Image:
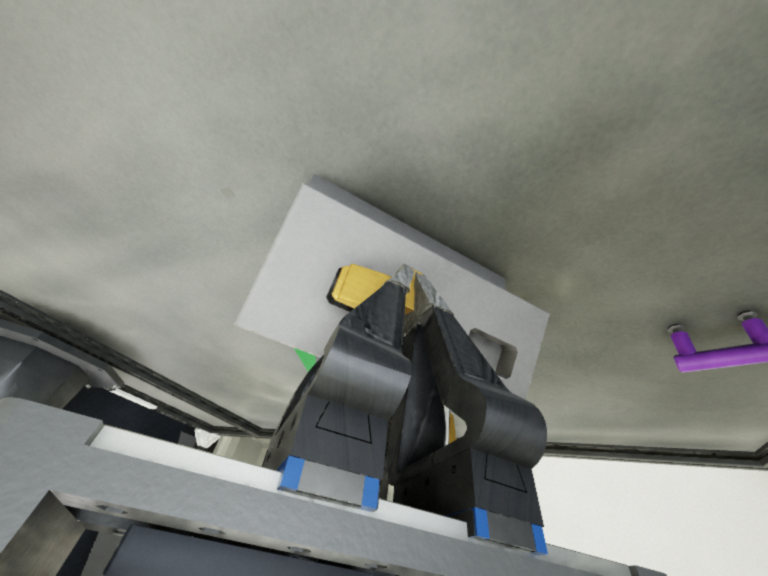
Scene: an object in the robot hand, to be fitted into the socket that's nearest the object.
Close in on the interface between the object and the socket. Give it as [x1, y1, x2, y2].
[320, 250, 460, 390]
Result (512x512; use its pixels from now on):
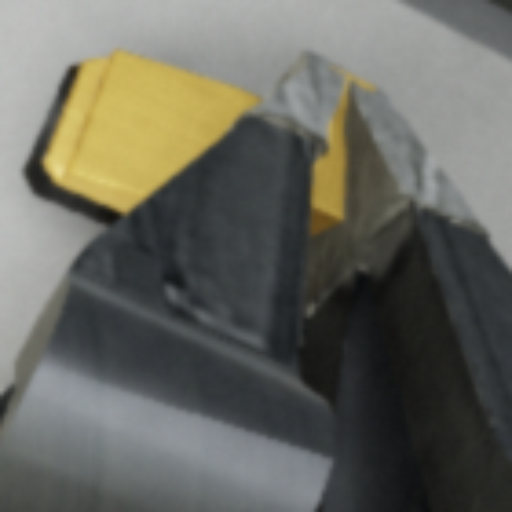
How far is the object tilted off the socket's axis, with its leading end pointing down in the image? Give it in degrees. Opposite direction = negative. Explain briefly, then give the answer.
Leading end at (181, 167)
20 mm back along its center line: (246, 107)
If it were straight, that would be at (237, 159)
The difference has a component of 50.2 px up in the image
At about 9.23 px/mm, that's 50.2 / 9.23 = 5.4 mm
Its back end leans asin(5.4 / 20) = 16° that way, so its leading end points down in the image
So: 16
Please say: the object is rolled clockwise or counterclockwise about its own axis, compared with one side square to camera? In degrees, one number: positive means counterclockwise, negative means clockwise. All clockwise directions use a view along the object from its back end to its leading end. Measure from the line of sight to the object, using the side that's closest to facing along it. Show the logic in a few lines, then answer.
Across its leading end, its midline runs from (61, 113) to (296, 219)
Square to the camera, that would run from (91, 71) to (271, 263)
So it's rolled about 25° counterclockwise
So: 25
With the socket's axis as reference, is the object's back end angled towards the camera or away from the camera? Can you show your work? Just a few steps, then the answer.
Leading end at (181, 167)
20 mm back along its center line: (246, 107)
If it were straight, that would be at (237, 159)
The difference has a component of 19.6 px away from the camera
At about 8.65 px/mm, that's 19.6 / 8.65 = 2.3 mm
Its back end leans asin(2.3 / 20) = 7° that way, so its leading end points towards the camera
So: Away
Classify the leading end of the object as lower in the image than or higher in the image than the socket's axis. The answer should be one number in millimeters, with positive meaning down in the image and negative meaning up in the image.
-0.2
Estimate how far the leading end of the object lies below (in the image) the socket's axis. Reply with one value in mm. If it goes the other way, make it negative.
-0.2
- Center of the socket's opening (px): (163, 171)
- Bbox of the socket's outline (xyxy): [16, 52, 298, 286]
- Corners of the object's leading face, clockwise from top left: (84, 54), (312, 159), (279, 281), (36, 176)
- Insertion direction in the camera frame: [-0.34, 0.07, 0.94]
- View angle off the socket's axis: 17 degrees
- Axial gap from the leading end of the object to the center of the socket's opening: 8.1 mm
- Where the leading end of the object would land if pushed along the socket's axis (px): (163, 170)
